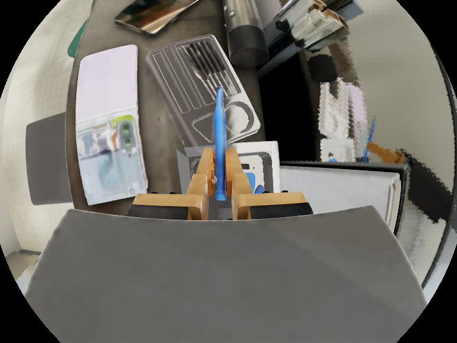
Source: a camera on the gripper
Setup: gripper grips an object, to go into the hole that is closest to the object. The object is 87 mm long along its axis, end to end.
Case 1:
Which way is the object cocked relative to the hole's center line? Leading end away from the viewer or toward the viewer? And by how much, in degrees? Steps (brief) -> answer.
If it were straight, the object would be seen about 61° from end-on
It's seen about 52° from end-on
Its rear end leans 61 - 52 = 9° toward the viewer, so its leading end points away from the viewer
Final answer: away, 9 degrees
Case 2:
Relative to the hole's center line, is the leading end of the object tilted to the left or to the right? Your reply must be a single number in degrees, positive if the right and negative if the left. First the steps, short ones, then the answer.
Leading end at [221, 200]
50 mm back along its center line: [219, 141]
If it were straight, that would be at [218, 138]
The difference has a component of 1.7 px to the right
At about 1.43 px/mm, that's 1.7 / 1.43 = 1.2 mm
Its rear end leans asin(1.2 / 50) = 1° that way, so its leading end points to the left
Final answer: -1
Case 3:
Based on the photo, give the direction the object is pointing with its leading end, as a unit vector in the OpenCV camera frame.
[0.00, 0.88, 0.47]
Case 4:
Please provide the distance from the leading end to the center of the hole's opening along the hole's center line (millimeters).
20.4 mm
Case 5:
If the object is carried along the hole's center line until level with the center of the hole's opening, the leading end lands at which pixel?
[222, 220]
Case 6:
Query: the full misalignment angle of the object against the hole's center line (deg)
9 degrees
